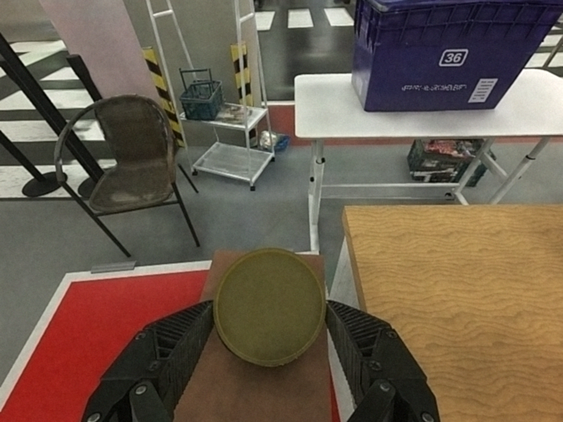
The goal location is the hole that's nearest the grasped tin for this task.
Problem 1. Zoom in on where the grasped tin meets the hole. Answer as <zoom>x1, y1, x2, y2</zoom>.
<zoom>160, 182, 400, 422</zoom>
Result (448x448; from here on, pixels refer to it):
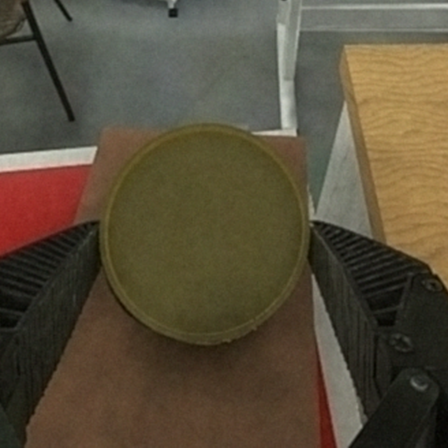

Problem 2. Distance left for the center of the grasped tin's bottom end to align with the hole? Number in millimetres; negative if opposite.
9.1

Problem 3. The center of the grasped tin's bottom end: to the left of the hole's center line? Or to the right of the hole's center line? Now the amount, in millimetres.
9.1 mm right

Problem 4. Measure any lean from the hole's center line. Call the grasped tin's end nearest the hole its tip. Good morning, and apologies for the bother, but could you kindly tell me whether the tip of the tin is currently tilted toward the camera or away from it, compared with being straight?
Away

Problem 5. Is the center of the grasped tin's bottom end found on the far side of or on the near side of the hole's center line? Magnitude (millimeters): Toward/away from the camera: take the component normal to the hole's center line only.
7.4 mm to the near side
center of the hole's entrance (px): (186, 237)
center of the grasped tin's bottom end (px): (209, 242)
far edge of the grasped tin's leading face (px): (191, 161)
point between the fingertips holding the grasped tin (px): (208, 212)
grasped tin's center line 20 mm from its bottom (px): (207, 231)
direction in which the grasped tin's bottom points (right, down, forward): [0.00, 0.55, 0.83]
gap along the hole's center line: 7.6 mm
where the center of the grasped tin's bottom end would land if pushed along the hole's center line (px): (210, 248)
